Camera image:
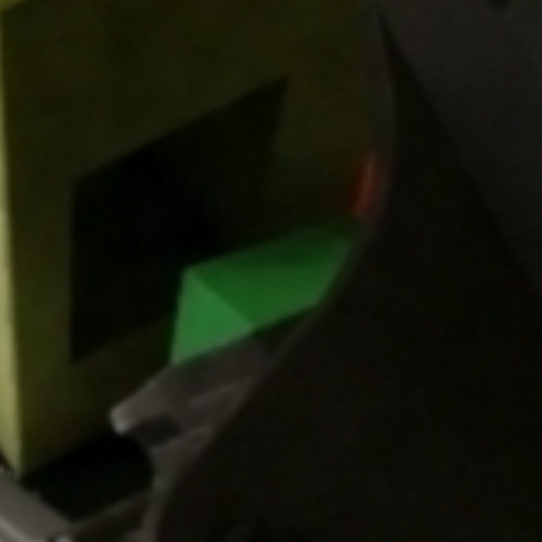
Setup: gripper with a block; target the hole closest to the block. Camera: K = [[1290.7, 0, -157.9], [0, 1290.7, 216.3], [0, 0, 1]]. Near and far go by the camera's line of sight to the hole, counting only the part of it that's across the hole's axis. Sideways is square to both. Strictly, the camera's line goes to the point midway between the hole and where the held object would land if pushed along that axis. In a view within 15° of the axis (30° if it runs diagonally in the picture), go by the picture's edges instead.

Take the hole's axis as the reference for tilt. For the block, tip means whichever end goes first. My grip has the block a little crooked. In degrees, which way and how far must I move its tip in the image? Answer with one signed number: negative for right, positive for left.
-7.4°
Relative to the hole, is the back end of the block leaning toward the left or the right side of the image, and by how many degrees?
Toward the right side, 7.4 degrees
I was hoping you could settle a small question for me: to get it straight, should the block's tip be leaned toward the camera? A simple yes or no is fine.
Yes
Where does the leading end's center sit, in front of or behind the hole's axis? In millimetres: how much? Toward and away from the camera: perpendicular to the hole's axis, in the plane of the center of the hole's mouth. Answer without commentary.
18.8 mm behind
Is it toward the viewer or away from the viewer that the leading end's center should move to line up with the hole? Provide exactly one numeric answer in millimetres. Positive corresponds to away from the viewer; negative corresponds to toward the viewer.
-18.8
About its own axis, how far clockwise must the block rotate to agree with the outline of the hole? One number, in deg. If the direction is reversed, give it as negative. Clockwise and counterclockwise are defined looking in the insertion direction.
-14.0
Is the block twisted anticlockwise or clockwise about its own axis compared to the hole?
clockwise
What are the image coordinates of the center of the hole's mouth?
(169,232)
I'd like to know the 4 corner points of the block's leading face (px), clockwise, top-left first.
(181,267), (356,211), (303,442), (148,503)
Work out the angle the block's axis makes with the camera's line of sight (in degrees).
56.7
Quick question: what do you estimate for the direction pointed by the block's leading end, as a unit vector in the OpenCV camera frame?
[-0.41, -0.50, 0.76]
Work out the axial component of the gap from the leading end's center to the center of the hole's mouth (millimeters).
12.1
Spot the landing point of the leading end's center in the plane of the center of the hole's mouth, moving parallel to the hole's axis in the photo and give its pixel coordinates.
(191,294)
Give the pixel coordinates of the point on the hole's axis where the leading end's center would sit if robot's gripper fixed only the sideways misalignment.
(230,305)
